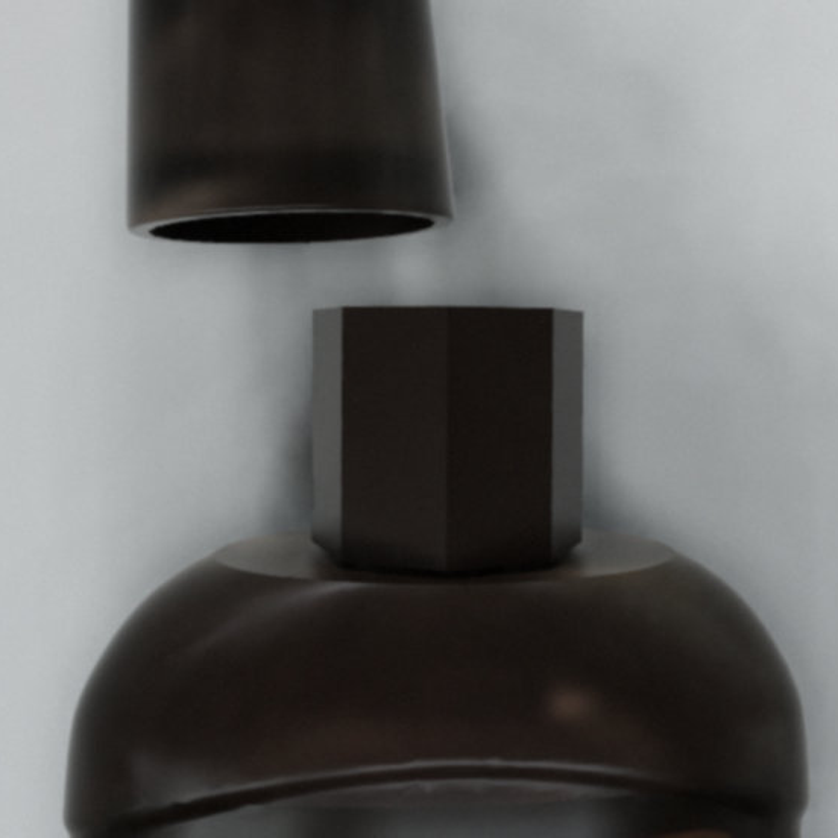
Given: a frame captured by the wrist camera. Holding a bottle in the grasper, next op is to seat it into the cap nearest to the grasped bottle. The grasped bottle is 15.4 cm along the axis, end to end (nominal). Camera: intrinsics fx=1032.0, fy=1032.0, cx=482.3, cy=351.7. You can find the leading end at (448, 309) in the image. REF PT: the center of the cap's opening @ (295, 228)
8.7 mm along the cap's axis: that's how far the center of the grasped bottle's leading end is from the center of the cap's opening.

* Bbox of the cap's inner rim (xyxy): [148, 211, 432, 241]
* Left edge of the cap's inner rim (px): (151, 233)
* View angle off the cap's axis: 84°
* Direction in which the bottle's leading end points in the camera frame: [0.01, -1.00, -0.01]
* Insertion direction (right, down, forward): [-0.05, -1.00, -0.03]
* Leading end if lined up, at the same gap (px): (299, 317)
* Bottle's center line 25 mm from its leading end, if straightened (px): (461, 566)
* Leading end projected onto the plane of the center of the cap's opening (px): (444, 219)
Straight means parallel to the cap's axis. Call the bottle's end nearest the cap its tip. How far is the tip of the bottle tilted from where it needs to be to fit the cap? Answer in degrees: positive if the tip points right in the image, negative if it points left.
+3°
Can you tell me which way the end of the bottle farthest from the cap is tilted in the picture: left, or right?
Left
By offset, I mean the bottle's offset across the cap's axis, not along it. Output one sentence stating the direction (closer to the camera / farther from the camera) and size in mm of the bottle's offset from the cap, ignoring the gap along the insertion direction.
The bottle is 3 mm closer to the camera.
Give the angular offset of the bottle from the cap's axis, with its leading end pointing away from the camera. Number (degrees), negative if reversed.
0
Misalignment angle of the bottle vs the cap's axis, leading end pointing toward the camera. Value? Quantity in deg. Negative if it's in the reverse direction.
0
